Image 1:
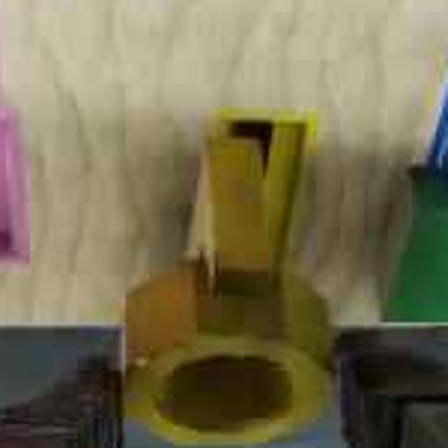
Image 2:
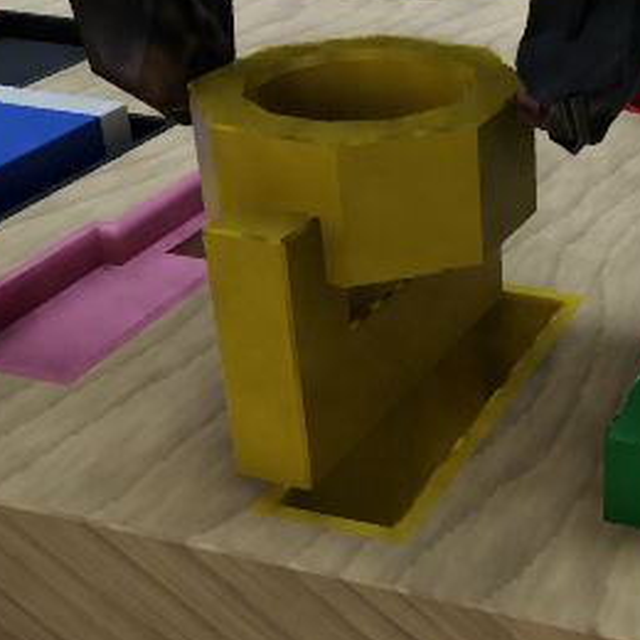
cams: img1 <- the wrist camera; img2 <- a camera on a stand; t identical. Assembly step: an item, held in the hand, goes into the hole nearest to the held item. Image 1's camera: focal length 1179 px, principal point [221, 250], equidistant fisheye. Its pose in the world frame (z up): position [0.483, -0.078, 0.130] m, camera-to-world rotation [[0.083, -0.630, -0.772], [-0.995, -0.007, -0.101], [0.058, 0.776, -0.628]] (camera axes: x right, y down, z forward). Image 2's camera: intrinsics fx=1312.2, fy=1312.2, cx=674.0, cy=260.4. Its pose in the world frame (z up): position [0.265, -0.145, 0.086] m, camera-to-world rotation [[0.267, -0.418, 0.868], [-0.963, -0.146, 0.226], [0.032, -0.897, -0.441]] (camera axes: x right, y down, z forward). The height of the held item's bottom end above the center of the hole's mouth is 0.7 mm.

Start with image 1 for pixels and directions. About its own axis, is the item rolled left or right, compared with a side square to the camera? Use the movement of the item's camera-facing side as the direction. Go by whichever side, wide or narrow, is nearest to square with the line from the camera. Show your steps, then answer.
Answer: Across its leading end, its midline runs from [190, 224] to [240, 227]
Square to the camera, that would run from [190, 227] to [240, 224]
So it's rolled about 10° right
So: right
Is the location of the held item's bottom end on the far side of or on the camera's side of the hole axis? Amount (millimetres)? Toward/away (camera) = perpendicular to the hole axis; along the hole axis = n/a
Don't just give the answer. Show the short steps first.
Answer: Image 1: leading end at [215, 225], hole at [253, 220]
Image 2: leading end at [385, 374], hole at [441, 388]
Let g be the gap along the axis, d the offset away from image 1's camera, and s the offset to the right in image 1
s ≈ -5.3 mm
In image 1 it looks 0.2 mm out along the axis: 0.76 g + 0.65 d + 0.01 s = 0.2
In image 2 it looks 1.6 mm out along the axis: 0.85 g - 0.5 d - 0.16 s = 1.6
Solving: g = 0.7 mm, d = -0.4 mm
So: camera's side, 0.4 mm
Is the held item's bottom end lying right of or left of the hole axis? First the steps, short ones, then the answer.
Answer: Leading end at [215, 225], hole at [253, 220]
Gap along the axis ≈ 0.7 mm
Pushed straight in, it lands at [215, 222]
Its miss has a component of 37.6 px left
Scale that way ≈ 7.11 px/mm
Offset = 37.6 / 7.11 = 5.3 mm
So: left
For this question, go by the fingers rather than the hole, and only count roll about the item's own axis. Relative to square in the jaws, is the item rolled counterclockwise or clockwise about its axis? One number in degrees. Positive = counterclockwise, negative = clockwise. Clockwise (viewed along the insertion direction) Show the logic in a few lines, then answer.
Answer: Across its leading end, its midline runs from [190, 224] to [240, 227]
Square in the fingers, that would run from [190, 227] to [240, 224]
So it's rolled about 9° clockwise
So: -9
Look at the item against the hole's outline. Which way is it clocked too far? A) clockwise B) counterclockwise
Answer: A
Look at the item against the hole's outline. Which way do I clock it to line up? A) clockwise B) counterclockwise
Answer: B
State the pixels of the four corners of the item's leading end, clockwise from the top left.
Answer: [206, 134], [260, 137], [223, 303], [177, 301]
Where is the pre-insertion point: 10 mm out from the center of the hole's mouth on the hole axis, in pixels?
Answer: [258, 277]
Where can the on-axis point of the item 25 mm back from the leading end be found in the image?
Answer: [225, 375]
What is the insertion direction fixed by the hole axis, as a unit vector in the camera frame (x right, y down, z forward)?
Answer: [-0.06, -0.78, 0.63]
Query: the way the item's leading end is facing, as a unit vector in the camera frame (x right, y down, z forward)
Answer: [-0.05, -0.78, 0.63]
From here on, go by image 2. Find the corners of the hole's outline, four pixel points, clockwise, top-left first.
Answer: [477, 288], [563, 302], [393, 524], [282, 501]
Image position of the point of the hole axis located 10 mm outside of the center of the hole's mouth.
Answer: [436, 291]
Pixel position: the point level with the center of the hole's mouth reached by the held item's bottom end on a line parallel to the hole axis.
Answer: [386, 381]
